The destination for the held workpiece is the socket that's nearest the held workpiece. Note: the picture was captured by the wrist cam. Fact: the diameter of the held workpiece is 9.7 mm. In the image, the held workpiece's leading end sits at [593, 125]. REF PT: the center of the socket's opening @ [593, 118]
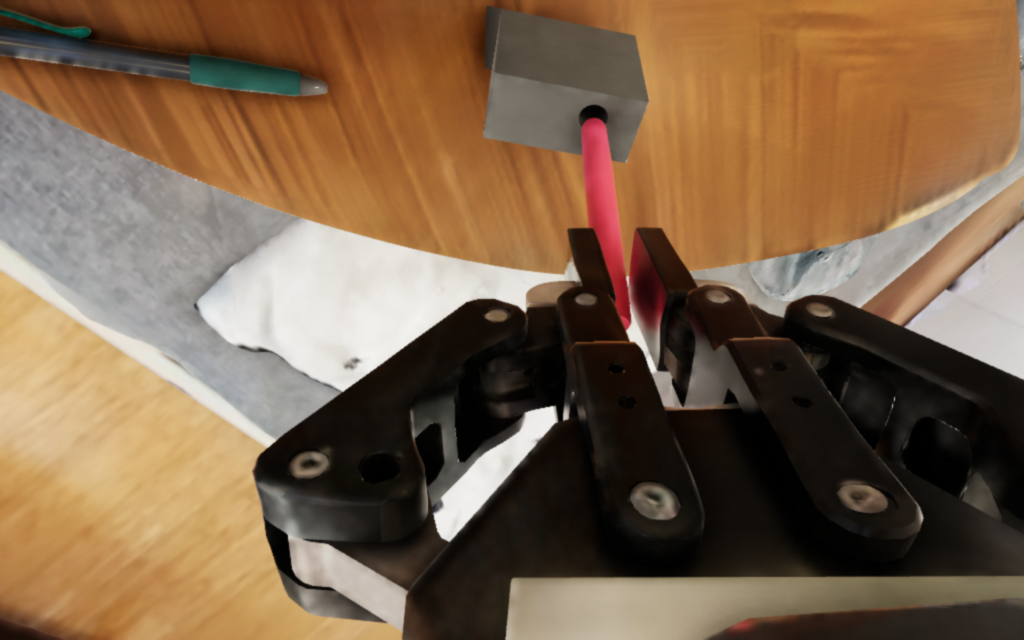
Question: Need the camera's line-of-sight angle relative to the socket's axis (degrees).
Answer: 30.6

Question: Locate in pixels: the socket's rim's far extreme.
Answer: [594, 131]

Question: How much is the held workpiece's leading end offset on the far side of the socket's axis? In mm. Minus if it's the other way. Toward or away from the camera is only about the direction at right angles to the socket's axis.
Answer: 2

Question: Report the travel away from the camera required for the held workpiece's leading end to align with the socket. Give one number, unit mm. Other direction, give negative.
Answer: -2

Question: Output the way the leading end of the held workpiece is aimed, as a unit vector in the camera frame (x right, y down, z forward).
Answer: [0.03, -0.73, 0.68]

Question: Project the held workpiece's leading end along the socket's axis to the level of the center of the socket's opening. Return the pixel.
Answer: [593, 124]

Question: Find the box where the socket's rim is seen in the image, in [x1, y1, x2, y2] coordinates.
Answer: [578, 104, 607, 131]

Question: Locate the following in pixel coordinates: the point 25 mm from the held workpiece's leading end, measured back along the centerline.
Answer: [597, 165]

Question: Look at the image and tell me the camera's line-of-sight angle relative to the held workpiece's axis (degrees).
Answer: 30.3
